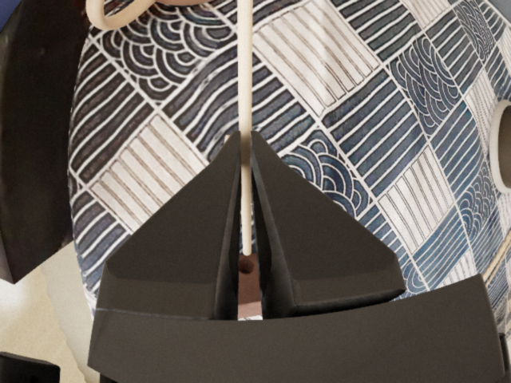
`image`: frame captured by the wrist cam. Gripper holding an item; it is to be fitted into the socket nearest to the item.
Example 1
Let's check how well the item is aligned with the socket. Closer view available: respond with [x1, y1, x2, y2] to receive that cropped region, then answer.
[180, 200, 280, 300]
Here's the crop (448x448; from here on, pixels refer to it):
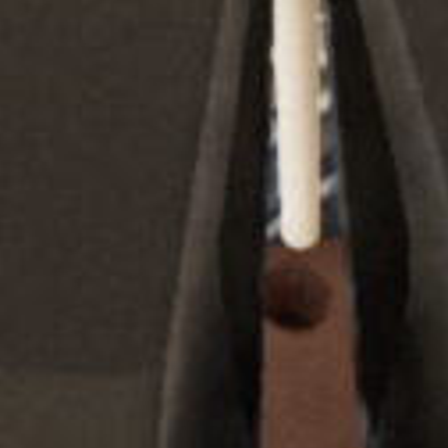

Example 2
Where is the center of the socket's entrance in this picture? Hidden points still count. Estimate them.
(294, 296)

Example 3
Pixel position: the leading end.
(300, 235)

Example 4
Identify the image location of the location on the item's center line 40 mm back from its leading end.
(296, 17)

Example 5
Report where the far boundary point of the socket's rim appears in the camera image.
(301, 265)

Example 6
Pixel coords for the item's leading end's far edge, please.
(304, 220)

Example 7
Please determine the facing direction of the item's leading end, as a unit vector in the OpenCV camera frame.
[-0.01, 0.78, 0.62]

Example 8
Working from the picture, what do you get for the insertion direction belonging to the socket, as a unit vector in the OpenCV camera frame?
[-0.17, 0.77, 0.62]

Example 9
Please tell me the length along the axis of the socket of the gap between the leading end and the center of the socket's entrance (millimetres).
4.6 mm

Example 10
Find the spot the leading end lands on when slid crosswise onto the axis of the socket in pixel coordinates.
(298, 278)

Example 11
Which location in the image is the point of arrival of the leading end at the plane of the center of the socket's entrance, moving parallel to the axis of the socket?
(295, 254)

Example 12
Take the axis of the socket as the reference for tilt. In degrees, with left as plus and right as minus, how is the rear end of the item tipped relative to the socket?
+8.8°

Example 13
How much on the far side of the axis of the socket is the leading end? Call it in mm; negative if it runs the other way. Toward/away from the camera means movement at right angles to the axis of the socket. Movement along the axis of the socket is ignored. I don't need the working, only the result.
7.0
